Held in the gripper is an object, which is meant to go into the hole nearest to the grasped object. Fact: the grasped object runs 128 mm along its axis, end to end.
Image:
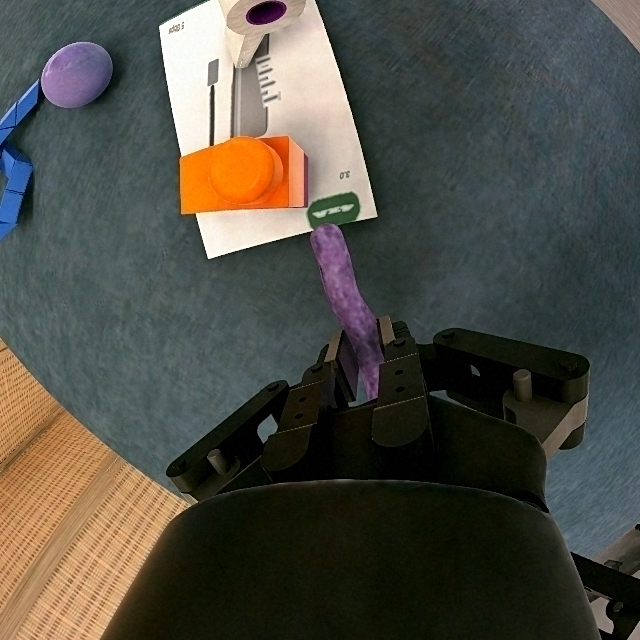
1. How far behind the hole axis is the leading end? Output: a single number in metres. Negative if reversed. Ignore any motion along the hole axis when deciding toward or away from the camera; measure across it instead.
0.0045
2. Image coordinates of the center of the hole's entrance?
x=266, y=13
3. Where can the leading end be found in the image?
x=322, y=224
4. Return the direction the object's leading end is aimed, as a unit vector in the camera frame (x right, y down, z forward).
[-0.30, -0.90, -0.31]
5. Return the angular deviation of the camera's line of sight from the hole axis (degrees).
51
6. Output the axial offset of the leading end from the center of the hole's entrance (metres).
0.1149
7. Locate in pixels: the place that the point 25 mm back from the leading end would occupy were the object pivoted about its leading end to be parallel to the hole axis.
x=338, y=275
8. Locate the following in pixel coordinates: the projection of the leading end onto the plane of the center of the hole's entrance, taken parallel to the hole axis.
x=252, y=22
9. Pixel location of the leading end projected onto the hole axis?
x=339, y=219
